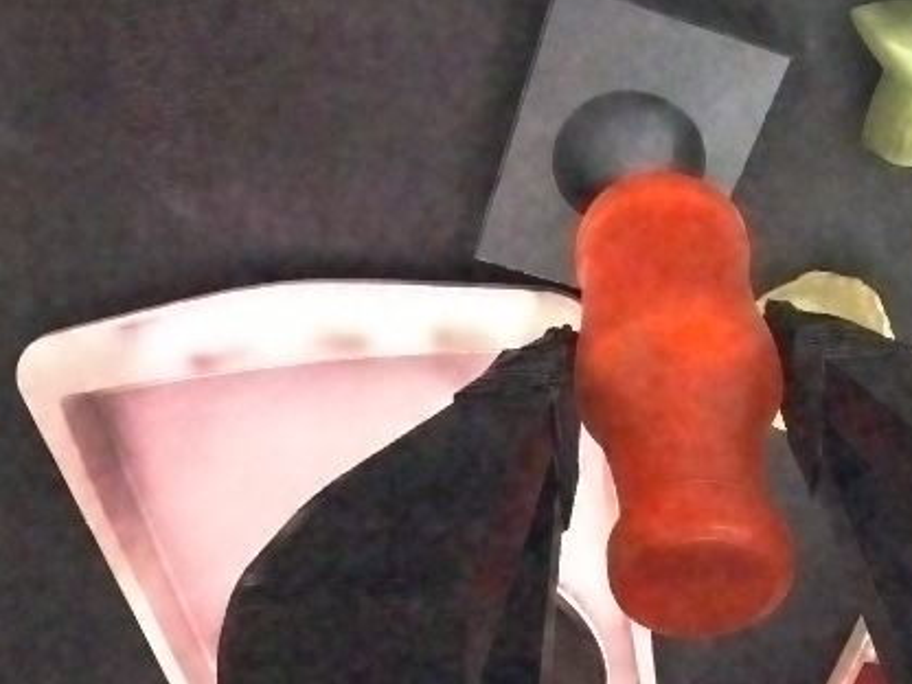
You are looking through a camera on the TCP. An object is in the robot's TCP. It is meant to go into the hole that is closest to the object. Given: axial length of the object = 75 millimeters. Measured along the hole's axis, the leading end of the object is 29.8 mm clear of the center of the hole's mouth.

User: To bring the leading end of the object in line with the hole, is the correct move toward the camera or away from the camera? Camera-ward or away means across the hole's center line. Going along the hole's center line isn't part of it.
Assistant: toward
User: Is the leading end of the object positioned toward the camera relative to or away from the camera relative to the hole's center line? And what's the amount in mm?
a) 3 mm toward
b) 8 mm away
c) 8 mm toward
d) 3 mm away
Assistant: d
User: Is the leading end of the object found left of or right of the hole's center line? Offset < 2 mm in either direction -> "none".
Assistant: right
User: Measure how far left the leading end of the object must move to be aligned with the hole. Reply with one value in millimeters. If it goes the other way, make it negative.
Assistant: 5
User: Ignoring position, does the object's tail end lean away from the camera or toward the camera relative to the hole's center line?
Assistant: away
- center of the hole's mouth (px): [629, 163]
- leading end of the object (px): [660, 241]
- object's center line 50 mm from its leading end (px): [686, 434]
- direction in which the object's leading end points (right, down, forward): [-0.01, -0.53, 0.85]
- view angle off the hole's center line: 22°
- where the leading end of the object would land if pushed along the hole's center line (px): [652, 175]
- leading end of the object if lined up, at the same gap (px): [633, 227]
